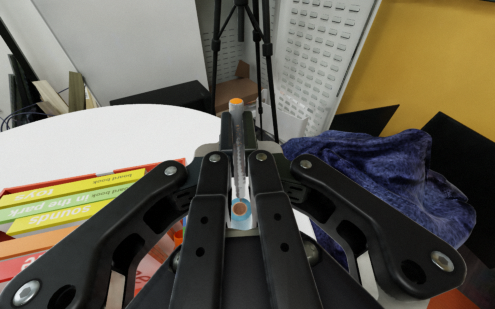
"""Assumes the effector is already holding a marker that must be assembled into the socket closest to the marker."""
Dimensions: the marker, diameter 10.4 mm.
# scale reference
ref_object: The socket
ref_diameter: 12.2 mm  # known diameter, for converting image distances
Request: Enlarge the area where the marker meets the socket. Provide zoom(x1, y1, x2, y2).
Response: zoom(200, 150, 300, 250)
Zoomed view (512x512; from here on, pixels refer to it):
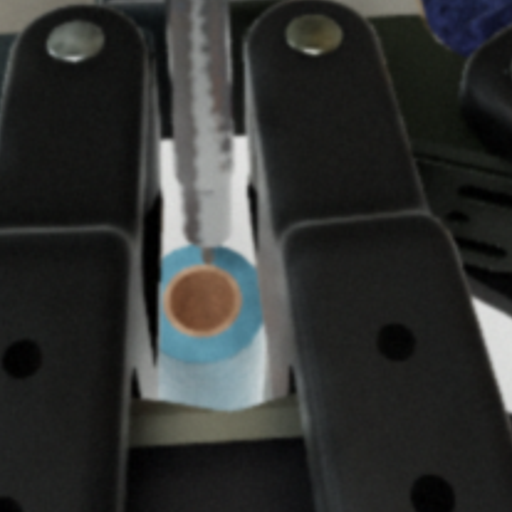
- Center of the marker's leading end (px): (208, 261)
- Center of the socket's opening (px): (202, 299)
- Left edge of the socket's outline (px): (169, 302)
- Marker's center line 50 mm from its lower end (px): (199, 64)
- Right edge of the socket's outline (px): (234, 297)
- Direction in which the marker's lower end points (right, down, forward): [0.00, 0.76, 0.65]
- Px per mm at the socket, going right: 5.4
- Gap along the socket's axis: 6 mm
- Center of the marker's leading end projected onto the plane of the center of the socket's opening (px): (209, 276)
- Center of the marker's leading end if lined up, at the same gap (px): (201, 284)

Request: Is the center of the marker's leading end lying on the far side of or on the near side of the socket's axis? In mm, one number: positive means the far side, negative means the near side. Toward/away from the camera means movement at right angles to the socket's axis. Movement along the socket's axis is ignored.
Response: 5

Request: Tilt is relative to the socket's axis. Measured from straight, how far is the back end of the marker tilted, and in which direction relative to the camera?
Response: 5.6°, away from the camera

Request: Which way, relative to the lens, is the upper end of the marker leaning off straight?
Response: Away from the lens

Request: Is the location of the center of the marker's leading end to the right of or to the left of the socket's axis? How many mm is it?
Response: Right, 2 mm

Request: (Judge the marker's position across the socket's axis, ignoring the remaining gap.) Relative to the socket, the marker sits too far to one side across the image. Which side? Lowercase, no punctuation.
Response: right
